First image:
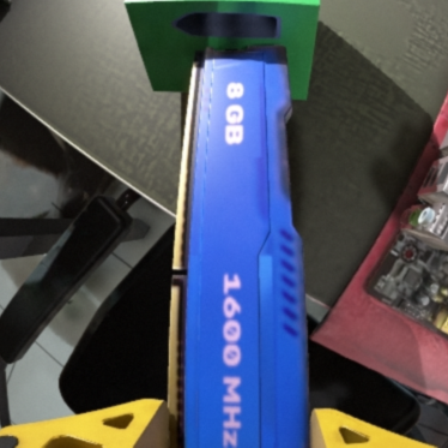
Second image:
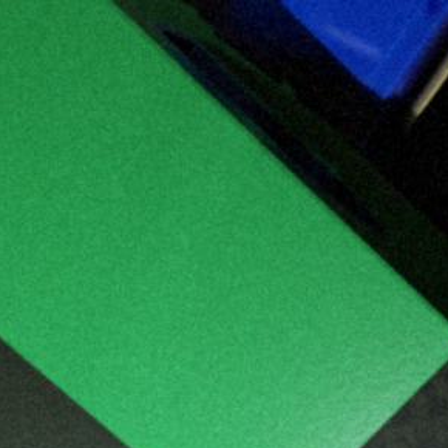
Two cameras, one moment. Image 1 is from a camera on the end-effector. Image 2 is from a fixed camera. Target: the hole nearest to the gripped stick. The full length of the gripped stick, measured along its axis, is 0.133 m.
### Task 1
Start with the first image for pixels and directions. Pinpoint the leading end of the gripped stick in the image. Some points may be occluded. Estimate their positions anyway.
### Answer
(239, 50)

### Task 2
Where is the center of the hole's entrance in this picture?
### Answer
(224, 25)

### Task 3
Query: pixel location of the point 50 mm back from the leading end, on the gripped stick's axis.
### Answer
(237, 172)

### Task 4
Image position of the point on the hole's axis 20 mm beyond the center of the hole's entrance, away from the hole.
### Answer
(214, 62)

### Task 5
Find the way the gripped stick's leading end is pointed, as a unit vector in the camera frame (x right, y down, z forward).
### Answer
[-0.01, -0.87, 0.49]

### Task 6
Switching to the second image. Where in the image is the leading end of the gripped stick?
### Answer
(292, 95)

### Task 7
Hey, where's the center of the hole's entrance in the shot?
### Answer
(282, 137)

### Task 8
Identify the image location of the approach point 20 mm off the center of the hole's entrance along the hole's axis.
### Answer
(379, 23)

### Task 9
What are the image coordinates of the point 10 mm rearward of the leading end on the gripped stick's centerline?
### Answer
(331, 37)

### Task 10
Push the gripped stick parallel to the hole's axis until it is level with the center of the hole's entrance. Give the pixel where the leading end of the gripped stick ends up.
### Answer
(276, 114)

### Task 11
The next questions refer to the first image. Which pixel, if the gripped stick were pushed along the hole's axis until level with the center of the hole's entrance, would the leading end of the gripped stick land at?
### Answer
(240, 43)

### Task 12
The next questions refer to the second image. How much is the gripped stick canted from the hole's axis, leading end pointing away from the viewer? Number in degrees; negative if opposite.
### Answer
-4

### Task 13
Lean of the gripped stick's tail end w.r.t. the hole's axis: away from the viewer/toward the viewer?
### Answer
away

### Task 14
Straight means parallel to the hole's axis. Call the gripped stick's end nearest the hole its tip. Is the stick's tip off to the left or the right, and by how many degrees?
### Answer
The right, 6°

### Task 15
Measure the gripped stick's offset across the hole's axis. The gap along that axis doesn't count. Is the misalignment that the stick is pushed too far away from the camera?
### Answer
Yes

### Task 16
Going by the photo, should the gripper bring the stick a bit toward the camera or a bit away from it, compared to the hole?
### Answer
A bit toward the camera, 9.8 mm.
